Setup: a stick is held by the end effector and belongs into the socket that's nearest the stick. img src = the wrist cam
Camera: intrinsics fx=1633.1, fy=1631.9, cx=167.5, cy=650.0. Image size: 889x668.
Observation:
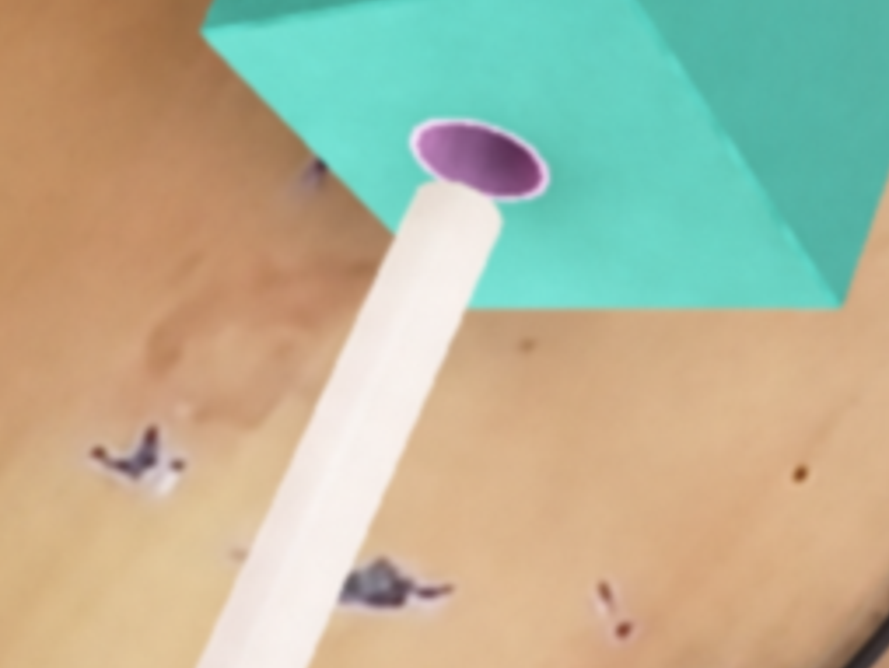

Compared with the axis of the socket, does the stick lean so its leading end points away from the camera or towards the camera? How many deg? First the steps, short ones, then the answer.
Leading end at (458, 209)
50 mm back along its center line: (301, 583)
If it were straight, that would be at (301, 598)
The difference has a component of 11.0 px towards the camera
At about 2.06 px/mm, that's 11.0 / 2.06 = 5.3 mm
Its rear end leans asin(5.3 / 50) = 6° that way, so its leading end points away from the camera
Answer: 6 degrees away
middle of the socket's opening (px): (478, 160)
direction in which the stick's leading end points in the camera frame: [0.39, -0.88, 0.27]
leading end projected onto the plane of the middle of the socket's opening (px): (478, 158)
